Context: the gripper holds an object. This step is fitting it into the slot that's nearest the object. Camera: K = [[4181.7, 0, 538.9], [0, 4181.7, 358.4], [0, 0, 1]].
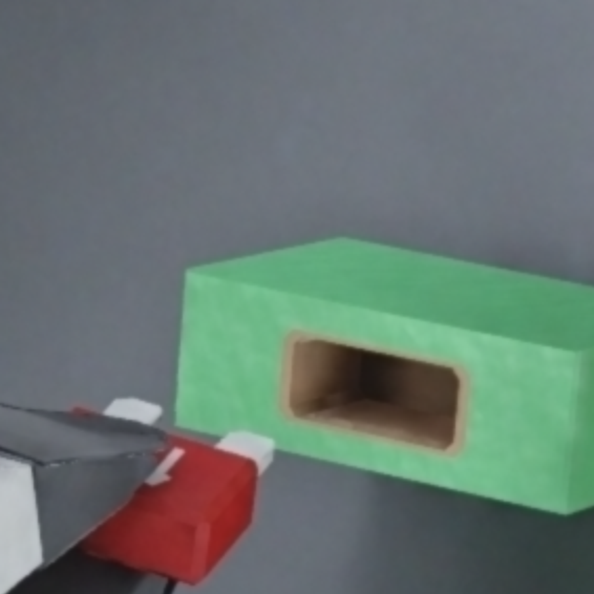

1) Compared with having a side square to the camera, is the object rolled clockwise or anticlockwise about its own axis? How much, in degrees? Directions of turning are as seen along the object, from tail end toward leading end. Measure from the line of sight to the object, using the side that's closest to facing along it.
anticlockwise, 30 degrees
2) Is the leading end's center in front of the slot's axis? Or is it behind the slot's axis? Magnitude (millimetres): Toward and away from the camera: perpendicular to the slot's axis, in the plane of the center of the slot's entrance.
in front, 6.4 mm
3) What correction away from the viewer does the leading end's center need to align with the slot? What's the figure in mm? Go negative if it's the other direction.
6.4
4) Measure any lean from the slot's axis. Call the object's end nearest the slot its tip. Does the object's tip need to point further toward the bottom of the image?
Yes
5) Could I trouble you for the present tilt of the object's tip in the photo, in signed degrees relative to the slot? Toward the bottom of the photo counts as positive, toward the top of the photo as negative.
-18°
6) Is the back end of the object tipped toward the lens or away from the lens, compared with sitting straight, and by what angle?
Toward the lens, 6°
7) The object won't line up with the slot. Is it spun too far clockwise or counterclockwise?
It's spun 9° too far clockwise.
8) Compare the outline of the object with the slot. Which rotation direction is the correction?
Counterclockwise
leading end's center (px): x=202, y=420
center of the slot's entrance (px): x=373, y=392
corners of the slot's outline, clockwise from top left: x=294, y=334, x=460, y=369, x=453, y=452, x=287, y=415
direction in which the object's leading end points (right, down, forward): [0.31, -0.41, 0.86]
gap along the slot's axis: 40.6 mm
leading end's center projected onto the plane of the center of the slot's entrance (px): x=417, y=364
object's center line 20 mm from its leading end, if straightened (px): x=82, y=451
